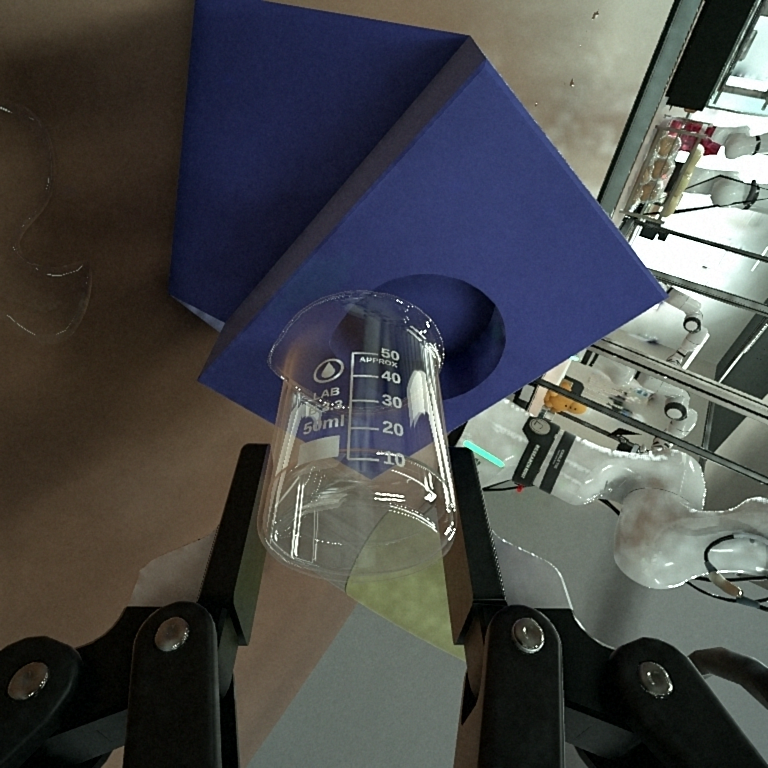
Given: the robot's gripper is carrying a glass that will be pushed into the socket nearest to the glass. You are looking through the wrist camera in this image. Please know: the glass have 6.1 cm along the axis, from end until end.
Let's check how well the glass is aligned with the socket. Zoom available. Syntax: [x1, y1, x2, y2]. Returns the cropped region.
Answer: [110, 220, 570, 680]
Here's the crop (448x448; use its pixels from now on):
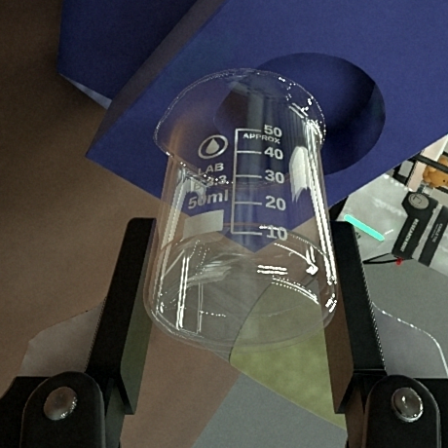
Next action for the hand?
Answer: Swing the glass's tail end 3° left and 2° towards the camera, pivoting on its leading end. Move the glass 18.0 mm right and 2.5 mm towards the camera. Then push it straight in.
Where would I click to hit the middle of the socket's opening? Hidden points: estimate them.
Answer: (298, 121)
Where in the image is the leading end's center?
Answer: (239, 132)
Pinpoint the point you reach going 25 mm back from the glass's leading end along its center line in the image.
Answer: (237, 194)
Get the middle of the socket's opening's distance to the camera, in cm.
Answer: 14.2 cm
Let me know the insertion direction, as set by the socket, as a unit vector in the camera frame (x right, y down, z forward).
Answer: [0.04, -0.68, 0.73]
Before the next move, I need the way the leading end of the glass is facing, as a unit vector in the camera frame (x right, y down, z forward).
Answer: [-0.02, -0.71, 0.70]
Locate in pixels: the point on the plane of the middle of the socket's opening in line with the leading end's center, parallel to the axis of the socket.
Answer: (240, 124)
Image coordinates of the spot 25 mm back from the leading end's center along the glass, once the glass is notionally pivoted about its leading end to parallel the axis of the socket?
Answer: (232, 191)
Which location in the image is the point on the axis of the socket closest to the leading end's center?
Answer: (298, 129)
